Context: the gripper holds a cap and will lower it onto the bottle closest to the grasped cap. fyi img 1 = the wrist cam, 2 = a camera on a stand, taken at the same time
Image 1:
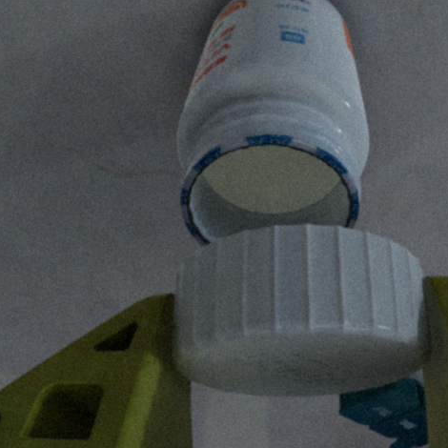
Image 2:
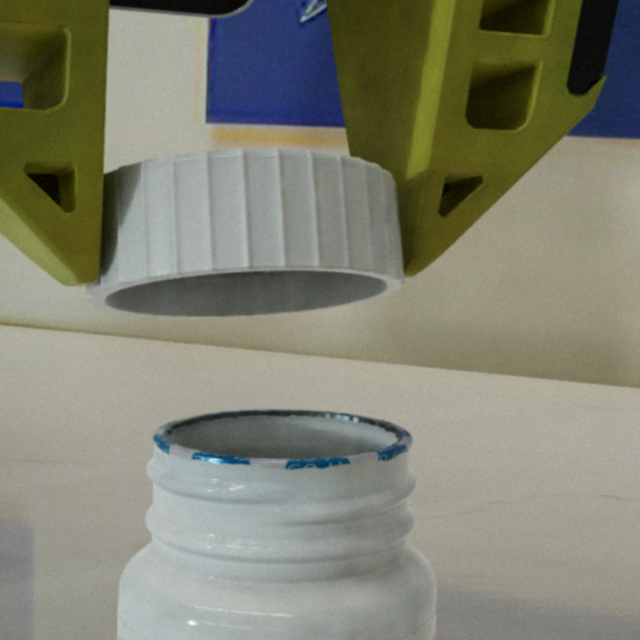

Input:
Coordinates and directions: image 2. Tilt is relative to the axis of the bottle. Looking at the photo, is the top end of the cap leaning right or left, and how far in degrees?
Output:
Left, 4.5°

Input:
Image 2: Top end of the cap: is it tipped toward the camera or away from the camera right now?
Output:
away

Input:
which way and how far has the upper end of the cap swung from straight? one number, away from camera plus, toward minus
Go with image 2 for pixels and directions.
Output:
+14.9°

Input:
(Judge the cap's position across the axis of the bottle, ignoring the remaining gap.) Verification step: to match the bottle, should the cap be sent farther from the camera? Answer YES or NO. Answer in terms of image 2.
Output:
YES

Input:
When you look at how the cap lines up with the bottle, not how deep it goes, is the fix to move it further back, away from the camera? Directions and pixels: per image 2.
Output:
Yes

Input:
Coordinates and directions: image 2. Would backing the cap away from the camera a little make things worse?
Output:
No

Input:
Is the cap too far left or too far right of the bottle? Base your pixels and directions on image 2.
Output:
left
